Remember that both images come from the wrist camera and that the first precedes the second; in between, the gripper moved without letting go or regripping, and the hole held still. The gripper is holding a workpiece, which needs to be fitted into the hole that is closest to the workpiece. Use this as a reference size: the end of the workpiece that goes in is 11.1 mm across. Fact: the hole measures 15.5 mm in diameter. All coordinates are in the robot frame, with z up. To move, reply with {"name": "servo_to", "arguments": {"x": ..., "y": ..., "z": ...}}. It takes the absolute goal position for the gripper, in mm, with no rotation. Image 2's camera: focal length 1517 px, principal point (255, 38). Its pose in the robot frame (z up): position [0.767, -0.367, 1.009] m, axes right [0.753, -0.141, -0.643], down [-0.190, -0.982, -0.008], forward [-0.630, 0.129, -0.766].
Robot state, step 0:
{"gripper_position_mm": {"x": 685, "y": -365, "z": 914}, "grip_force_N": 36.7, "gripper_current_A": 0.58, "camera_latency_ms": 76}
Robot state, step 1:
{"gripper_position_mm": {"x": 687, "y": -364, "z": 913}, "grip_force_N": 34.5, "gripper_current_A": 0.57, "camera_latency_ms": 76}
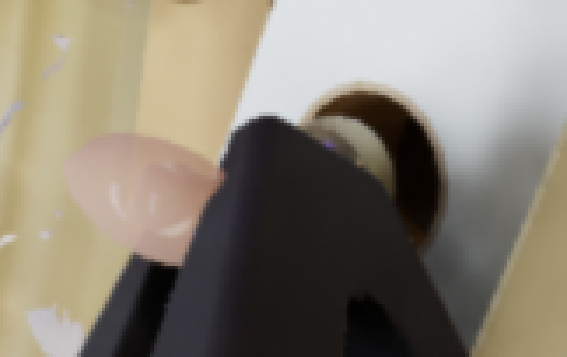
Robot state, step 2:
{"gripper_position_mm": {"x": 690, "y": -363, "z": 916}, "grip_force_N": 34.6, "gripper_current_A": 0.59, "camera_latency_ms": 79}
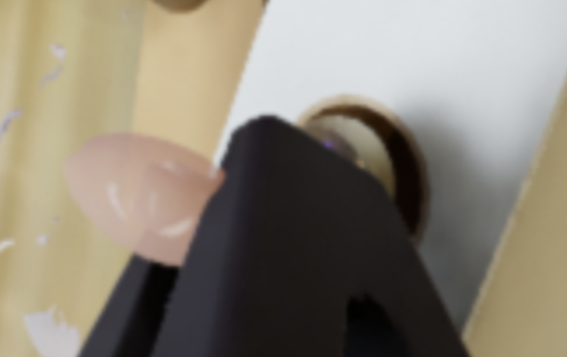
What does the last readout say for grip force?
34.6 N
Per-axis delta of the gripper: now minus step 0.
{"x": 5, "y": 2, "z": 2}
